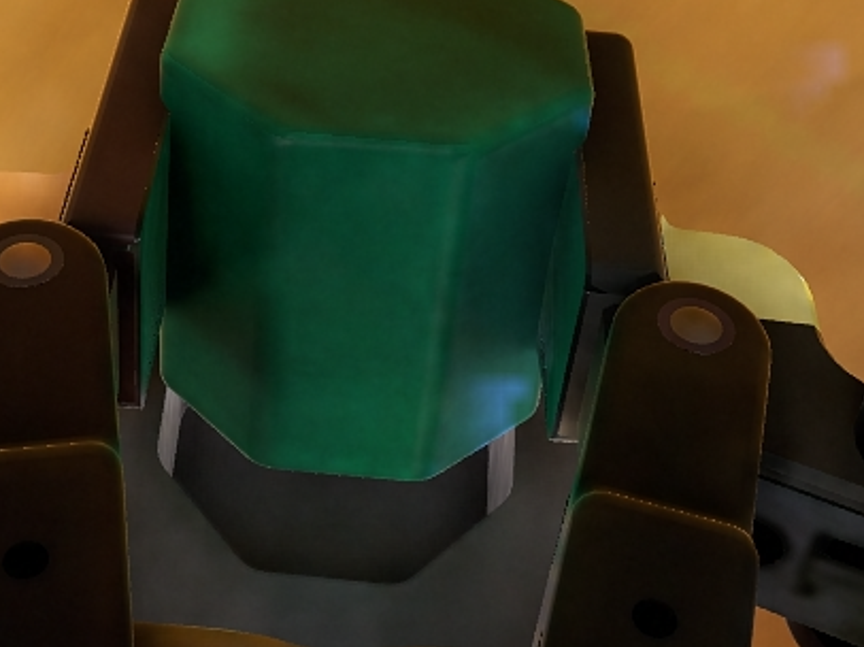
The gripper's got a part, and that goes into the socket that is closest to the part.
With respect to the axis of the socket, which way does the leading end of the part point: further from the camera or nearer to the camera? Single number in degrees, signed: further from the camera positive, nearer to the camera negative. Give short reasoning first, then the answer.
If it were straight, the part would be seen about 27° from end-on
It's seen about 50° from end-on
Its rear end leans 50 - 27 = 23° further from the camera, so its leading end points nearer to the camera
Answer: -23

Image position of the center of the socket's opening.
[340, 408]

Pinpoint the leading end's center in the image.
[351, 350]

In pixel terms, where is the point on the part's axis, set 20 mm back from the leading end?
[365, 190]

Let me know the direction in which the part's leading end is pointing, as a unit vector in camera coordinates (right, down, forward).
[-0.06, 0.83, 0.56]

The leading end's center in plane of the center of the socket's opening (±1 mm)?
No

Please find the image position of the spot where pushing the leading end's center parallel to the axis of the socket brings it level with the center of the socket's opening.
[343, 407]

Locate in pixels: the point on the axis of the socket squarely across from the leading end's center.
[348, 350]
